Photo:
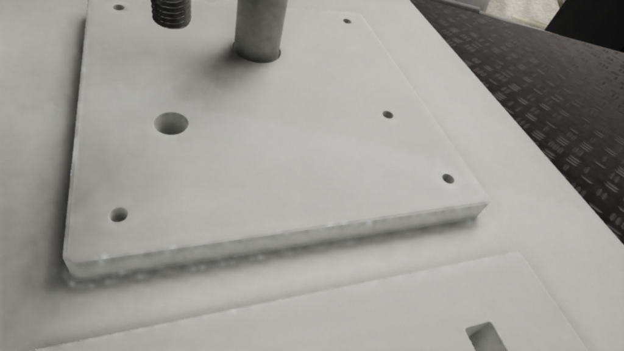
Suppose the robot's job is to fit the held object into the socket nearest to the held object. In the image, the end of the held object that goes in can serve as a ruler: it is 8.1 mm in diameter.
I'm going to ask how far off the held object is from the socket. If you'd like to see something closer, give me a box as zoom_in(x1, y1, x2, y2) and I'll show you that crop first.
zoom_in(70, 0, 310, 240)
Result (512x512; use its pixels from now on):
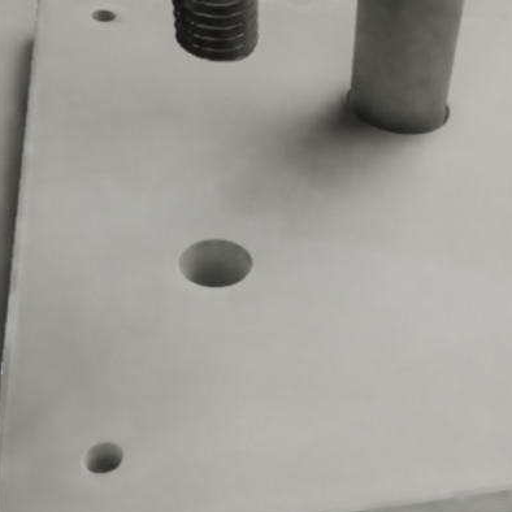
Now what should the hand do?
Tilt the held object's back end 7 deg away from the camera, pivoting on its lower end. Move the held object 2 mm left and 2 mm toward the camera. Then push it straight in.
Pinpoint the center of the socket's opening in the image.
(215, 262)
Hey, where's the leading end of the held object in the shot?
(217, 40)
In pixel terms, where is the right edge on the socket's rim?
(251, 261)
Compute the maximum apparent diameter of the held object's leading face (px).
83
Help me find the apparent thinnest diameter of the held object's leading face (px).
49
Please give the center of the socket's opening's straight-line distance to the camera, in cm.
11.5 cm
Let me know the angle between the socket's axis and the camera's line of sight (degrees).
47
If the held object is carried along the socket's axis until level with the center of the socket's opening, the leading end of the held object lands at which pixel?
(228, 253)
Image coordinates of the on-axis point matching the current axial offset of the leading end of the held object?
(200, 47)
